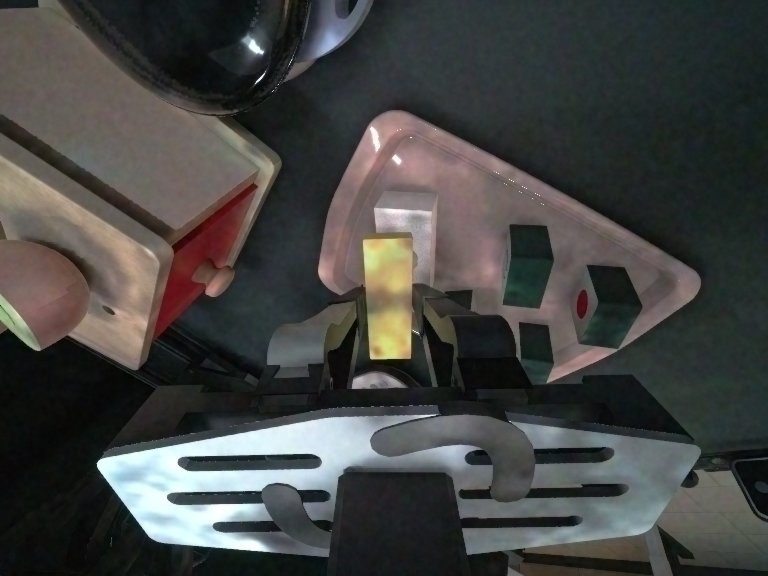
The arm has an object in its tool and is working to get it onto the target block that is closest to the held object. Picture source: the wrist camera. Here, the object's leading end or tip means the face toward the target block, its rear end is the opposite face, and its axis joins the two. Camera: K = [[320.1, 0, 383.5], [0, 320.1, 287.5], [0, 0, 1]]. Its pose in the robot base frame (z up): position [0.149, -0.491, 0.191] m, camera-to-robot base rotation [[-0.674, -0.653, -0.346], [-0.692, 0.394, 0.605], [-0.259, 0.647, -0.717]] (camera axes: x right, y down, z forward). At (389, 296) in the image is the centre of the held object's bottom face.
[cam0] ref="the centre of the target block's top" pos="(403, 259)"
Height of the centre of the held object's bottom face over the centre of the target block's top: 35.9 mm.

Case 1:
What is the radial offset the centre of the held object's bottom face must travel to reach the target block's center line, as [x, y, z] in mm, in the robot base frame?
[-0.3, 0.0, 0.0]
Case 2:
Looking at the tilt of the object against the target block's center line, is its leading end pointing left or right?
Left
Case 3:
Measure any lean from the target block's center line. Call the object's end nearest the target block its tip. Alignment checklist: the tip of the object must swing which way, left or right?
right
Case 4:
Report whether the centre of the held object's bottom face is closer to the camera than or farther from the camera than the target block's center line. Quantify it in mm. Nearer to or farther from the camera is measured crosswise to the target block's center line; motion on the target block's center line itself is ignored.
0 mm
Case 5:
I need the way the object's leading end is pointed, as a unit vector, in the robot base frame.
[0.00, 0.34, -0.94]
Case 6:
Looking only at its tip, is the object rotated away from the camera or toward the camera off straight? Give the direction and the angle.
Away from the camera, 17°
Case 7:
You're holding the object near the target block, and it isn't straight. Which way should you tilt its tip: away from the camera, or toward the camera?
toward
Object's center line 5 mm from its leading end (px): (389, 300)
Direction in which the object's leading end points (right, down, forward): [0.01, -0.48, 0.88]
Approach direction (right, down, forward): [0.26, -0.65, 0.72]
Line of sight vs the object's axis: 30°
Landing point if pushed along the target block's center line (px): (402, 259)
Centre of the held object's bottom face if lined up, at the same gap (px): (389, 296)
